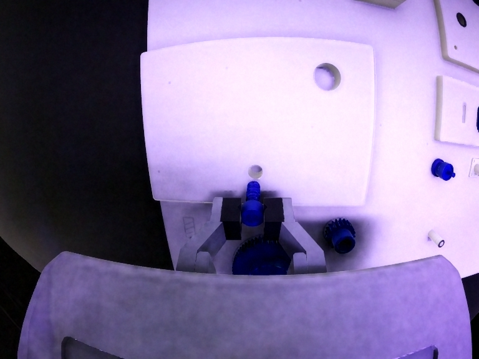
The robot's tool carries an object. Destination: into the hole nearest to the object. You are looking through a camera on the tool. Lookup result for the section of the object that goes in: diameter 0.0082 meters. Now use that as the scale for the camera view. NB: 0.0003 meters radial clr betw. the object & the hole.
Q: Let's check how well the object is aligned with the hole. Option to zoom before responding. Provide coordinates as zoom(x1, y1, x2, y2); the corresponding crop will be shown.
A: zoom(210, 150, 310, 250)
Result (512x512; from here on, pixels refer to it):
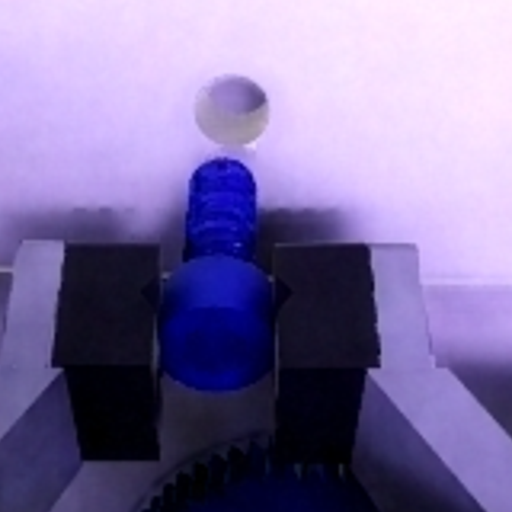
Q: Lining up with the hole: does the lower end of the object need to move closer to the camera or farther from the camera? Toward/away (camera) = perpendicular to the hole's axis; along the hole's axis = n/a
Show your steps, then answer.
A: Leading end at x=223, y=185, hole at x=232, y=111
Gap along the axis ≈ 2.1 mm
Pushed straight in, it lands at x=224, y=179
Its miss has a component of 67.6 px farther from the camera
Scale that way ≈ 7.73 px/mm
Offset = 67.6 / 7.73 = 8.7 mm
Final answer: closer
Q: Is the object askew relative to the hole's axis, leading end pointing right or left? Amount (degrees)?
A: left, 6°
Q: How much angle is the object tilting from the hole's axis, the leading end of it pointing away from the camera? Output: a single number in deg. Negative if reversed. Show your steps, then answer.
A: If it were straight, the object would be seen about 21° from end-on
It's seen about 37° from end-on
Its back end leans 37 - 21 = 16° farther from the camera, so its leading end points closer to the camera
Final answer: -16
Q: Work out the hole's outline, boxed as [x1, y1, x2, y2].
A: [195, 75, 268, 146]
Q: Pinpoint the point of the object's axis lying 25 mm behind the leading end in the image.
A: x=218, y=327
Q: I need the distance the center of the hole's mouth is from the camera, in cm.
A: 13.9 cm
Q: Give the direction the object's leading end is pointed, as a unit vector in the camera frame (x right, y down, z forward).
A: [0.07, -0.58, 0.81]
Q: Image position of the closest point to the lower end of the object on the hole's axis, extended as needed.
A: x=230, y=116
